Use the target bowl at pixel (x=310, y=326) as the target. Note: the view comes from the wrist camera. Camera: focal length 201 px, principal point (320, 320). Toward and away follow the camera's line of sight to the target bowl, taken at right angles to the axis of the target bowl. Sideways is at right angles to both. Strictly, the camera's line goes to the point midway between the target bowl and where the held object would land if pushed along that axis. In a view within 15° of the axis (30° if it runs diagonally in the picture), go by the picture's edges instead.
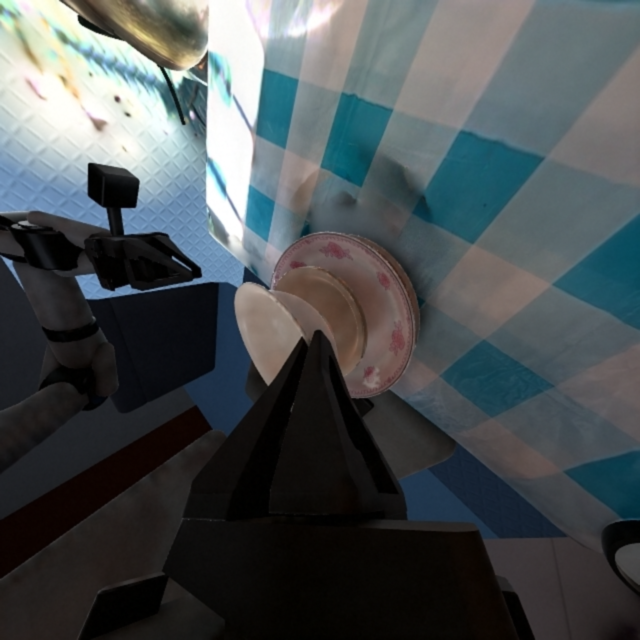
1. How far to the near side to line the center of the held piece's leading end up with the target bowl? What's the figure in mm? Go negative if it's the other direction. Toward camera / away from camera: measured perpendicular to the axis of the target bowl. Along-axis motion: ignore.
-16.2
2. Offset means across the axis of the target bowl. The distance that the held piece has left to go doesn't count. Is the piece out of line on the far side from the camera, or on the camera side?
On the camera side, 16.2 mm.
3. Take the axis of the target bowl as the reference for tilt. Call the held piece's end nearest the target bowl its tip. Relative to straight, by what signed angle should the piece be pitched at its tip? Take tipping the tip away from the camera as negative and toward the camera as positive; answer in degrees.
-11°
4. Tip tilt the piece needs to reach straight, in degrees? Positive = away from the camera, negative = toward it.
+11°
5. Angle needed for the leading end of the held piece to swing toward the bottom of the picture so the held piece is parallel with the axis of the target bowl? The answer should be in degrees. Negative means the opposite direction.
1
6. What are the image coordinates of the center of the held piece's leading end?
(315, 332)
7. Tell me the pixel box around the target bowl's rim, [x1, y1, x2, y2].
[274, 271, 359, 374]
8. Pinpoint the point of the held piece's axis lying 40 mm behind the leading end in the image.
(277, 355)
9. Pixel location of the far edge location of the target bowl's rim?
(283, 342)
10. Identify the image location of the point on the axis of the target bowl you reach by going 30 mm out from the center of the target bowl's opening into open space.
(288, 337)
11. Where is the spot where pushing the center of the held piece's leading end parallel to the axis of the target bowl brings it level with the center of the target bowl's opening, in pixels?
(324, 326)
